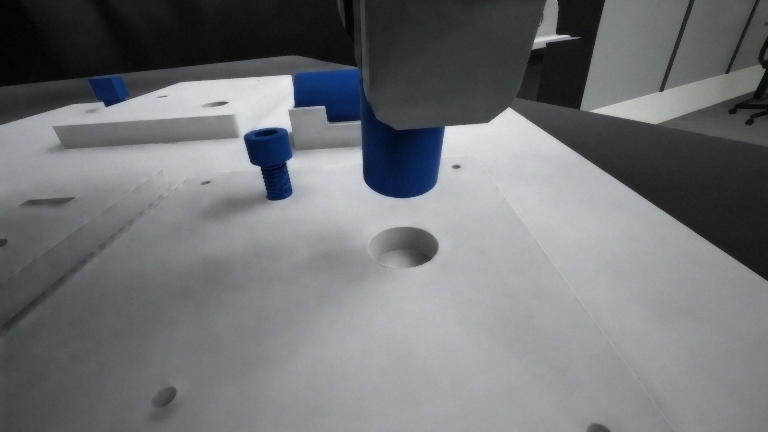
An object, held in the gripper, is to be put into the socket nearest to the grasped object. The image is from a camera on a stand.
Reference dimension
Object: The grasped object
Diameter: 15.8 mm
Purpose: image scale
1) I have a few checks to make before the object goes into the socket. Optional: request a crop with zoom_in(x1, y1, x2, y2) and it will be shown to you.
zoom_in(320, 100, 550, 330)
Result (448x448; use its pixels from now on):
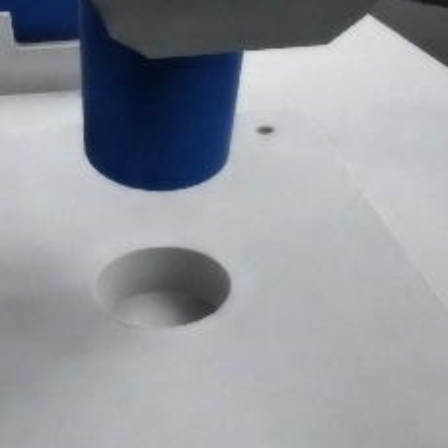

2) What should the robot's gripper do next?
Tilt the object's rear end 4° left and 12° to the far side, pivoting on its lower end. Then slide it straight in.

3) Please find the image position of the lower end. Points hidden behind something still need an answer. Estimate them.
(156, 148)

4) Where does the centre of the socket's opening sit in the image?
(161, 282)

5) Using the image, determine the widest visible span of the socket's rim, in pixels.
135 px

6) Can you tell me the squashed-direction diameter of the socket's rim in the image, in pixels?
80 px

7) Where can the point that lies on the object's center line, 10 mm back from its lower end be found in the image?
(160, 66)

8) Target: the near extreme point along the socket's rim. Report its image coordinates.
(163, 326)

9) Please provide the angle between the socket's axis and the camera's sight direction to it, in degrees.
54°

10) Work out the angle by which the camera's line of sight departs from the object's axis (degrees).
54°

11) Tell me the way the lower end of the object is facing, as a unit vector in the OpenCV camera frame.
[-0.01, 0.73, 0.68]

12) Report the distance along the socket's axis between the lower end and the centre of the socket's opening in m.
0.018 m

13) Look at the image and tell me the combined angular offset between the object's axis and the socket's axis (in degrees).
13°
